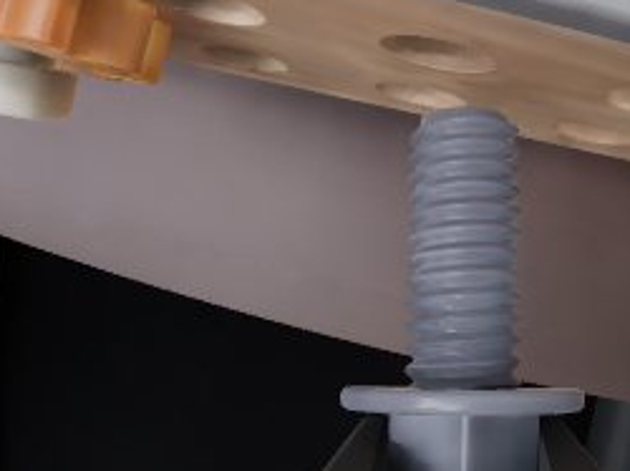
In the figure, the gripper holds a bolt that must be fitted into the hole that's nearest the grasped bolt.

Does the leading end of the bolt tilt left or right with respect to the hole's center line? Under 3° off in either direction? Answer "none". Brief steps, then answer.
Leading end at (468,120)
30 mm back along its center line: (466,327)
If it were straight, that would be at (428,323)
The difference has a component of 36.7 px right
At about 7.13 px/mm, that's 36.7 / 7.13 = 5.1 mm
Its tail end leans asin(5.1 / 30) = 10° that way, so its leading end points left
Answer: left

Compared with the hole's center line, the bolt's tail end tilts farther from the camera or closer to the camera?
closer
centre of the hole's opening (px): (437,54)
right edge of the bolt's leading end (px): (517,122)
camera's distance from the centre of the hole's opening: 11.5 cm
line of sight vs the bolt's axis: 71°
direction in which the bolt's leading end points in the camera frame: [0.01, -0.95, 0.30]
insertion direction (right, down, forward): [0.19, -0.97, 0.15]
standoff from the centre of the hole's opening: 8.5 mm
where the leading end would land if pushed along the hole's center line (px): (479,65)
